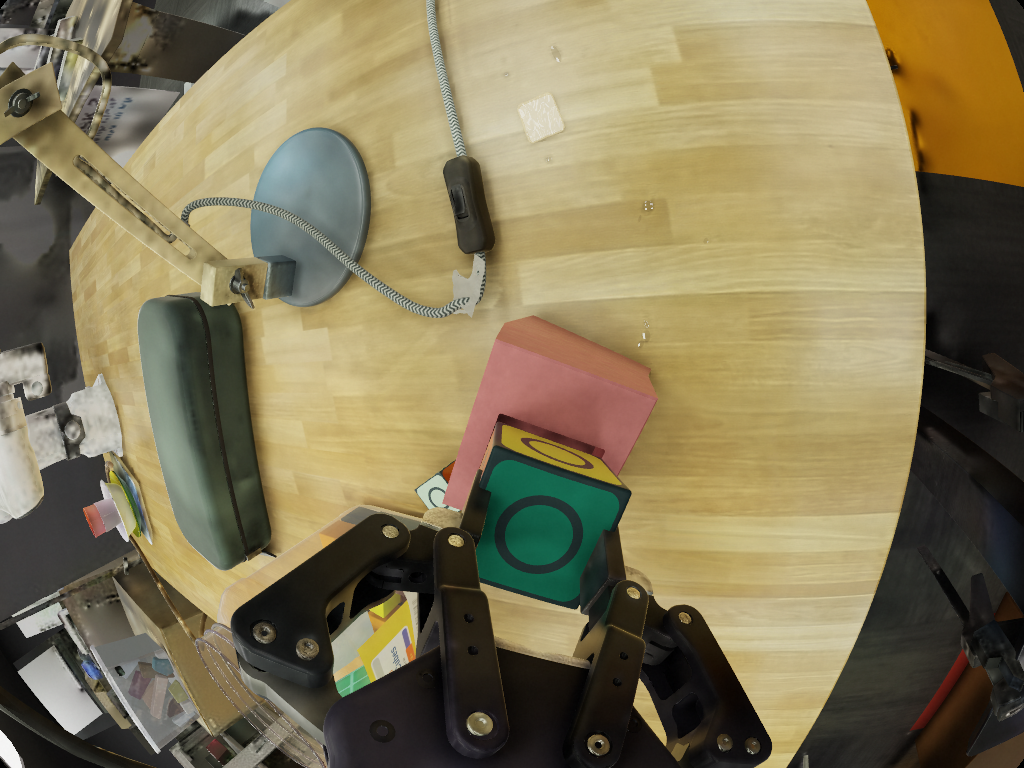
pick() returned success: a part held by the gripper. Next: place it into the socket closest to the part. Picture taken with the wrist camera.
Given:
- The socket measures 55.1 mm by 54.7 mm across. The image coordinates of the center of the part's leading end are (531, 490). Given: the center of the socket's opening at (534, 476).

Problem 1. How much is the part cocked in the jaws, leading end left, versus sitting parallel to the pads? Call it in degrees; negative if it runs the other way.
0
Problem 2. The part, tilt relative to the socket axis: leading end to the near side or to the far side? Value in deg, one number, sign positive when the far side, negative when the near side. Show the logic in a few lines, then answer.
Leading end at (531, 490)
50 mm back along its center line: (538, 530)
If it were straight, that would be at (519, 564)
The difference has a component of 30.7 px to the near side
At about 1.87 px/mm, that's 30.7 / 1.87 = 16.4 mm
Its back end leans asin(16.4 / 50) = 19° that way, so its leading end points to the far side
Final answer: 19
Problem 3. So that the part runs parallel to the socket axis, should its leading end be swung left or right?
right
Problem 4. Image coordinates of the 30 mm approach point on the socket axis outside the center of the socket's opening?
(528, 512)
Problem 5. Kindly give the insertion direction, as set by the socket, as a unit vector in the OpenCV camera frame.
[0.12, -0.37, 0.92]
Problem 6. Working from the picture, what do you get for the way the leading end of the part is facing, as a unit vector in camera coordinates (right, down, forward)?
[-0.01, -0.06, 1.00]
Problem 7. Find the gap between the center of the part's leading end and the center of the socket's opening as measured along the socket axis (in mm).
12.9 mm
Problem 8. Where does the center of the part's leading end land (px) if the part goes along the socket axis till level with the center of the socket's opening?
(533, 475)
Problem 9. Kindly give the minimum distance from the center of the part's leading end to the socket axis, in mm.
0.6 mm
